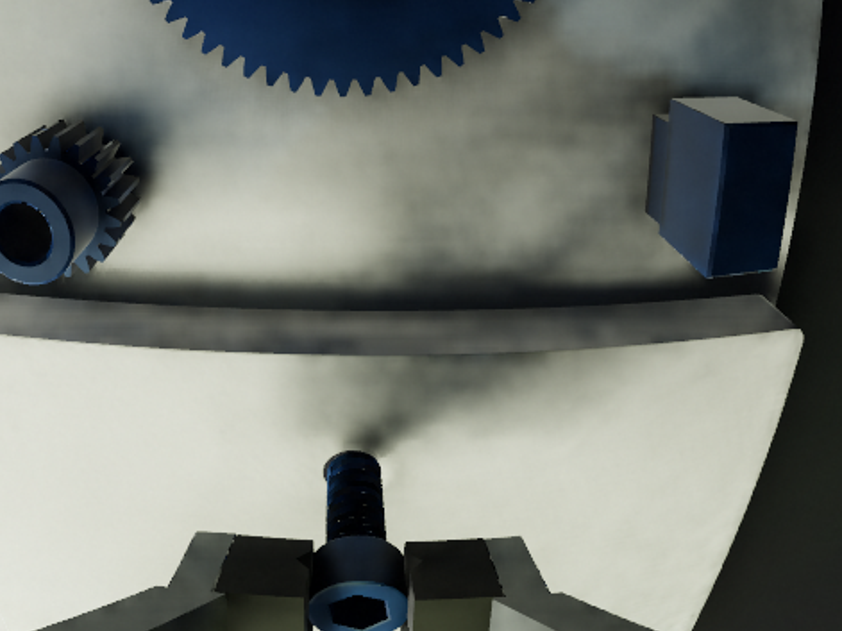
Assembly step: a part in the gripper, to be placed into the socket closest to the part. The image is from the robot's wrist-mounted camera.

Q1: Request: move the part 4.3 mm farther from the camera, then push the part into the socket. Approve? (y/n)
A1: Yes. It's already straight, so go ahead.
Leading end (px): (353, 469)
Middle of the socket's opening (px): (352, 472)
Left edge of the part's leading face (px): (326, 470)
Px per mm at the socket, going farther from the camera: 4.6
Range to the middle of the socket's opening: 11.7 cm
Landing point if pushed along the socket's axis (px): (353, 452)
